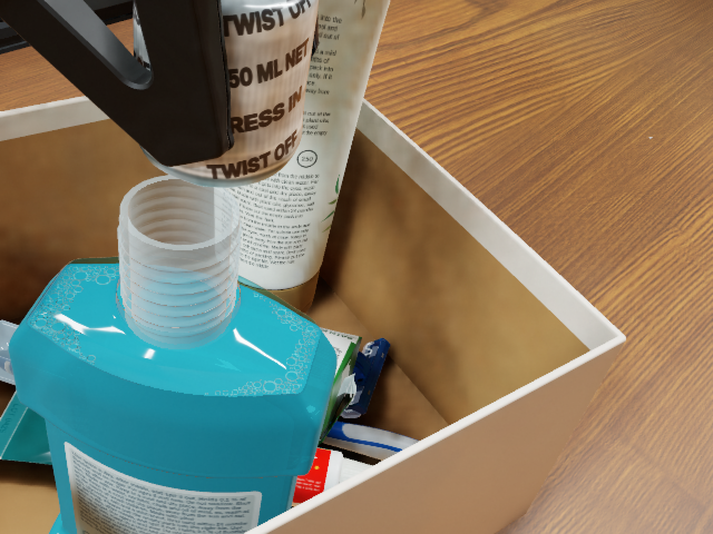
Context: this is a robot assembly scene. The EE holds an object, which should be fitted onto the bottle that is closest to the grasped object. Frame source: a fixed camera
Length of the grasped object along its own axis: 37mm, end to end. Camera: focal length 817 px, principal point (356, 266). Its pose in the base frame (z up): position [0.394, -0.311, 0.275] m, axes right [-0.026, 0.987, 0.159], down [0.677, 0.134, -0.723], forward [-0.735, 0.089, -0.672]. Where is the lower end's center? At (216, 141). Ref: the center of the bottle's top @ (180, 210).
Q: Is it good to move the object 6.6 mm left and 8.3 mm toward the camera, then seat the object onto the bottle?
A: Yes. It's already straight, so go ahead.
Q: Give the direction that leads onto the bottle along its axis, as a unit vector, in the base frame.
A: [0.00, 0.00, -1.00]
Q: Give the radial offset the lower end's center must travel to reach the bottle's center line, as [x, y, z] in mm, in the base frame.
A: [9.2, -5.3, 0.0]
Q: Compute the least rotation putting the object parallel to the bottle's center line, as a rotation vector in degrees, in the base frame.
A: [1, 0, 0]
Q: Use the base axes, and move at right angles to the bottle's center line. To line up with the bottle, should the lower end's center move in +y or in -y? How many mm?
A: 5.3 mm -y
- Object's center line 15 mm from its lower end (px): (221, 76)
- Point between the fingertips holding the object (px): (244, 99)
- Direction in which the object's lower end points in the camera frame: [-0.18, 0.71, 0.68]
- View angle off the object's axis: 54°
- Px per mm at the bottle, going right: 5.1
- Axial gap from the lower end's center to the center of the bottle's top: 11.3 mm
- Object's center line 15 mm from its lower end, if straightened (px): (220, 75)
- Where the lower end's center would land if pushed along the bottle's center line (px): (214, 186)
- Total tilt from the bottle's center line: 1°
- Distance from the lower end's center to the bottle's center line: 10.6 mm
